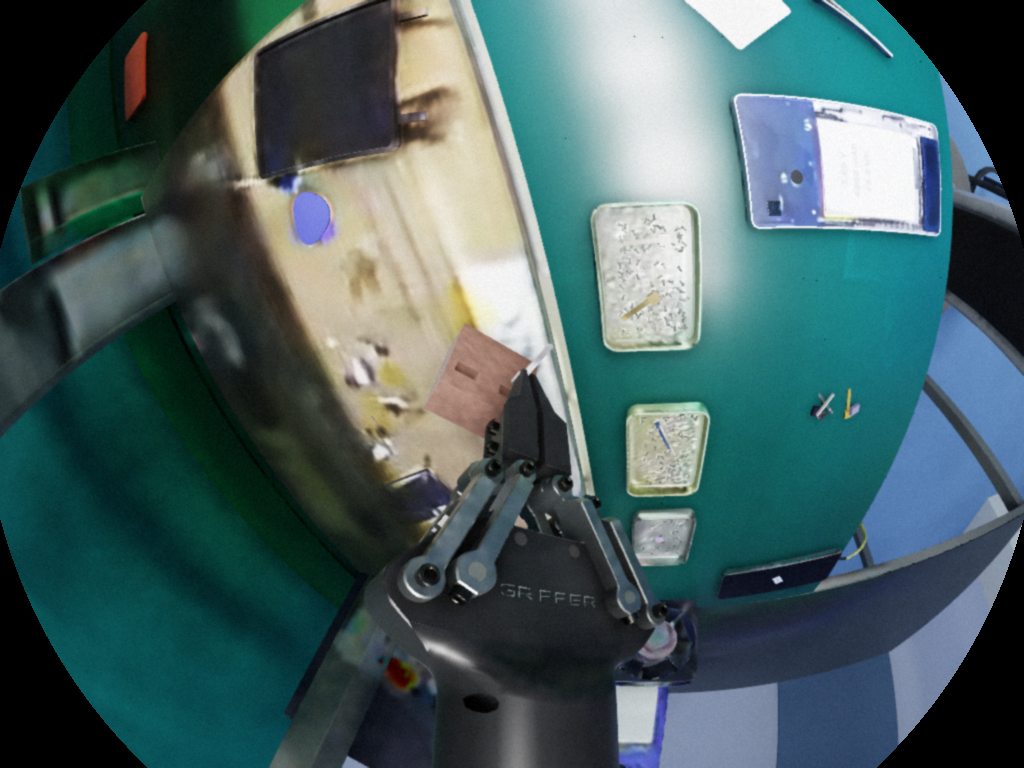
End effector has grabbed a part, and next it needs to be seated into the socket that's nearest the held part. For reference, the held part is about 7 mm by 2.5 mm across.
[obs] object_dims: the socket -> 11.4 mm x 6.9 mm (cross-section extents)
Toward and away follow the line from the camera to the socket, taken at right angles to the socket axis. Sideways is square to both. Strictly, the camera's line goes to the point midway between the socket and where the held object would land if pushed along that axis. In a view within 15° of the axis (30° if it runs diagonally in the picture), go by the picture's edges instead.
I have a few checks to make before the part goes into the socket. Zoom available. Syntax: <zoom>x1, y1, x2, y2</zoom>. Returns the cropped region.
<zoom>460, 320, 560, 420</zoom>
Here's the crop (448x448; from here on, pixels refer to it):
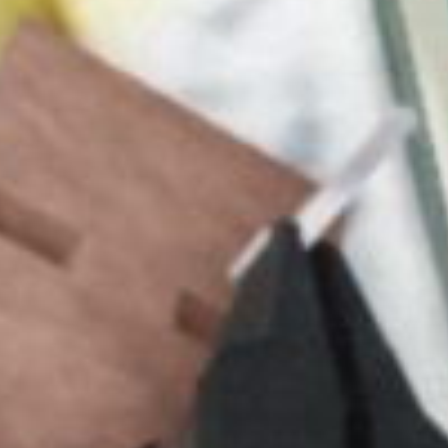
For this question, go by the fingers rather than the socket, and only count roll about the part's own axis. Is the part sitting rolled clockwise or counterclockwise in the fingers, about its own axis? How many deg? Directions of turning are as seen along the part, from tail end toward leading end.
Can't tell exactly from this view: probably between 1.0° clockwise and 26.0° counterclockwise. A closer look or another angle would help.
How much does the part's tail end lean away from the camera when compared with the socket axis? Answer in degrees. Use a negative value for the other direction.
1.6
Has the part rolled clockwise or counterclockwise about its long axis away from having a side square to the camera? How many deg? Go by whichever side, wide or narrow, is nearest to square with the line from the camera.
Unclear from this view: probably between 21.0° counterclockwise and 49.0° counterclockwise. A closer look or another angle would help.
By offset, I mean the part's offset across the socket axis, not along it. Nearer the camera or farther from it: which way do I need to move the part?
Nearer the camera.
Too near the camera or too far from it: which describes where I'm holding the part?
Too far from it.
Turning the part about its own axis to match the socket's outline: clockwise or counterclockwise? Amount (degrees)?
Unclear from this view: probably between 15.0° clockwise and 13.0° counterclockwise. A closer look or another angle would help.
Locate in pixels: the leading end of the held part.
(257, 288)
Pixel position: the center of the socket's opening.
(220, 331)
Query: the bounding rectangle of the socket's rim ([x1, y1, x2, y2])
[172, 287, 266, 375]
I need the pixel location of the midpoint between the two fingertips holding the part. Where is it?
(293, 229)
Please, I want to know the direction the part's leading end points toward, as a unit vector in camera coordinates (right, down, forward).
[-0.54, 0.63, 0.56]
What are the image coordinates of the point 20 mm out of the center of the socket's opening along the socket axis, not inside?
(321, 213)
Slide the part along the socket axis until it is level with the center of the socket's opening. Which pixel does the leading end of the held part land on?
(239, 309)
